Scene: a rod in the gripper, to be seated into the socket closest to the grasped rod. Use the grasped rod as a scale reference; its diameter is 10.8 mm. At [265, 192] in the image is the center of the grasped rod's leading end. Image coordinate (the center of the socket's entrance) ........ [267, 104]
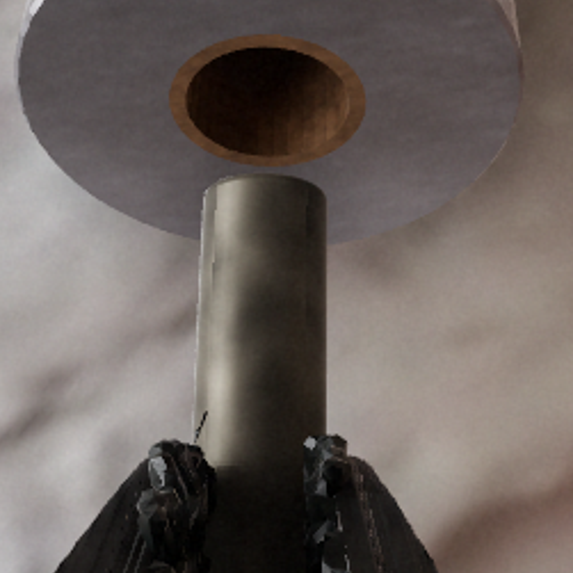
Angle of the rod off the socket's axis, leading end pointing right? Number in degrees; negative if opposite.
-1

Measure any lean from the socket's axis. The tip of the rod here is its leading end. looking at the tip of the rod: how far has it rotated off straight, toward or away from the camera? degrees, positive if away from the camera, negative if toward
-17°

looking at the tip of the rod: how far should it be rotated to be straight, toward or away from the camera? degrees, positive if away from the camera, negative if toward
+17°

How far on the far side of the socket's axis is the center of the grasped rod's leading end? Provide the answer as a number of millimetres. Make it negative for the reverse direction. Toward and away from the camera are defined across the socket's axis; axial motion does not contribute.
0
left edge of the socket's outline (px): [185, 101]
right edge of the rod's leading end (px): [327, 194]
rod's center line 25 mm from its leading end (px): [257, 485]
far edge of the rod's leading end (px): [264, 213]
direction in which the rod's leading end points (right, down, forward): [0.03, -0.91, 0.41]

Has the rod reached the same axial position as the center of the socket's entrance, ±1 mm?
no
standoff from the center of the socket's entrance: 11 mm
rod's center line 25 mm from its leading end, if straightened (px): [255, 456]
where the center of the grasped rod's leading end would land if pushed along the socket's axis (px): [269, 101]
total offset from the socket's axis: 0 mm
